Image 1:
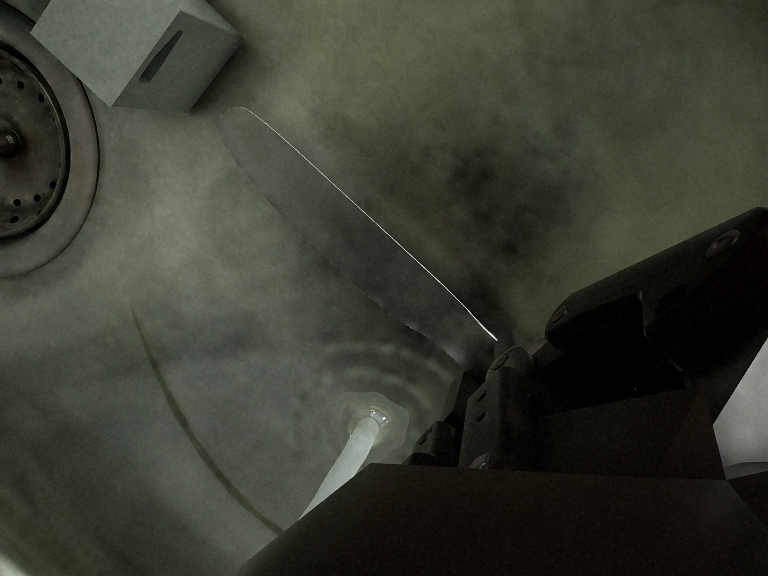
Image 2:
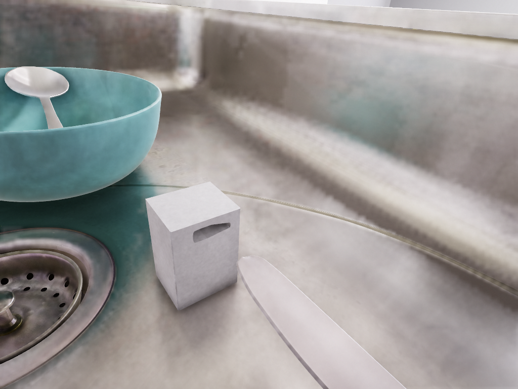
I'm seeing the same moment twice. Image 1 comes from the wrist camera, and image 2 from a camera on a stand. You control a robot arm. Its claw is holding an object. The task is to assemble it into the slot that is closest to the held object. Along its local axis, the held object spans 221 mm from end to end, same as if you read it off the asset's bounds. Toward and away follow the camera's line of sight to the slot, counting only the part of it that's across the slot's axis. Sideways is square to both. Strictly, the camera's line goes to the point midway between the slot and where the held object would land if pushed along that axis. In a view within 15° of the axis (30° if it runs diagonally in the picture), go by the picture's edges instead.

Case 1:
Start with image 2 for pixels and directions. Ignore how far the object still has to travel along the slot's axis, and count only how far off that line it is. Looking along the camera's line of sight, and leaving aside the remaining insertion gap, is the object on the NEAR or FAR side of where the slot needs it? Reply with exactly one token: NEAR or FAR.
NEAR
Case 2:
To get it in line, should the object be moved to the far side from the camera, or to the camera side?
To the far side from the camera, 1.8 mm.
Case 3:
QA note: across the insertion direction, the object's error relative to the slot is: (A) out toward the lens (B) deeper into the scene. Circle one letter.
A
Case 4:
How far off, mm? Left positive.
-1.6 mm
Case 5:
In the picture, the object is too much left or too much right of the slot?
Too much right
